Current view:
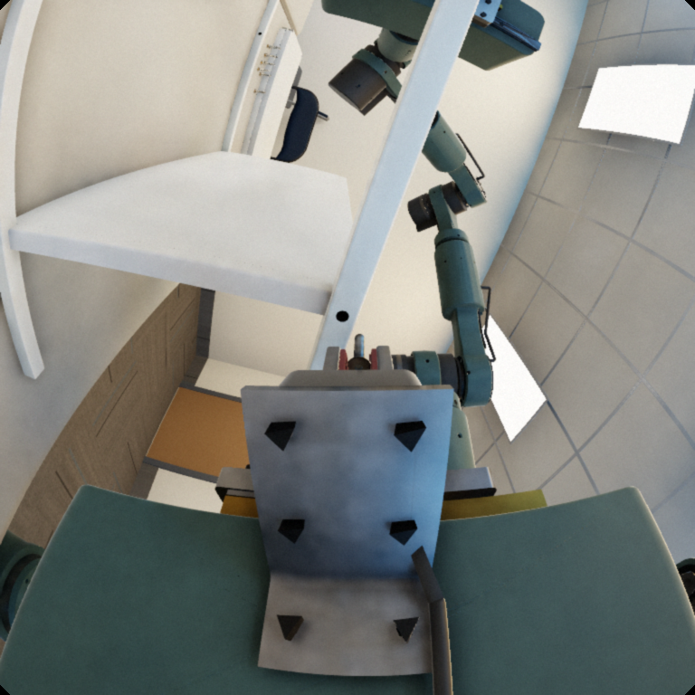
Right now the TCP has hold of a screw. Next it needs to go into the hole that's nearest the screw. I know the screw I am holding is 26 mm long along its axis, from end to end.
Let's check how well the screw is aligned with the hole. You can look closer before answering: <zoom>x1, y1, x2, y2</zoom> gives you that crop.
<zoom>310, 300, 420, 410</zoom>
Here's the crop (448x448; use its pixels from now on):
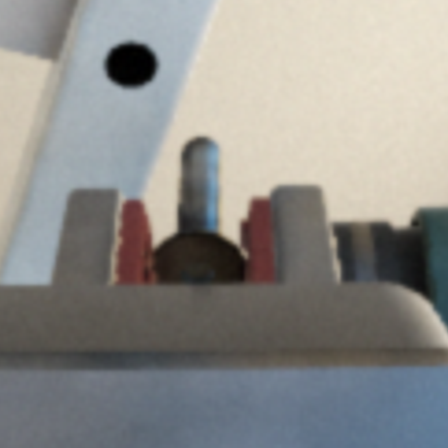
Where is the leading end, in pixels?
[201, 151]
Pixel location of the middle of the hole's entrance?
[131, 65]
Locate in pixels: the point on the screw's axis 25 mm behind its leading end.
[197, 271]
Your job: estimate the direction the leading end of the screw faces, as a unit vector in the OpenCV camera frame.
[0.05, -0.51, 0.86]
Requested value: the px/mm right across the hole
8.4
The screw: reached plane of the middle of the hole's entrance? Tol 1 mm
no
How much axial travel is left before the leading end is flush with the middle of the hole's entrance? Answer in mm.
6.9 mm
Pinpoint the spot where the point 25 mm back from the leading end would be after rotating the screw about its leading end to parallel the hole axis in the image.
[212, 287]
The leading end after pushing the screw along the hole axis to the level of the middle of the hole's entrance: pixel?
[198, 120]
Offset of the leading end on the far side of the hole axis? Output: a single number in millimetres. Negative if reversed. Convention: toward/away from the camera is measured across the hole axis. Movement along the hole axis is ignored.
8.3
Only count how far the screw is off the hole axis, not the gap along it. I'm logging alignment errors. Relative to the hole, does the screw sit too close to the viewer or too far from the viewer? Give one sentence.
It sits too far from the viewer.
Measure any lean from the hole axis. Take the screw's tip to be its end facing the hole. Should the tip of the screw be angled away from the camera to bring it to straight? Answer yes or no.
no
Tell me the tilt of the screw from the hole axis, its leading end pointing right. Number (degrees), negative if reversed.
3.5
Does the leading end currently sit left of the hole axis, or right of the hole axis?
right
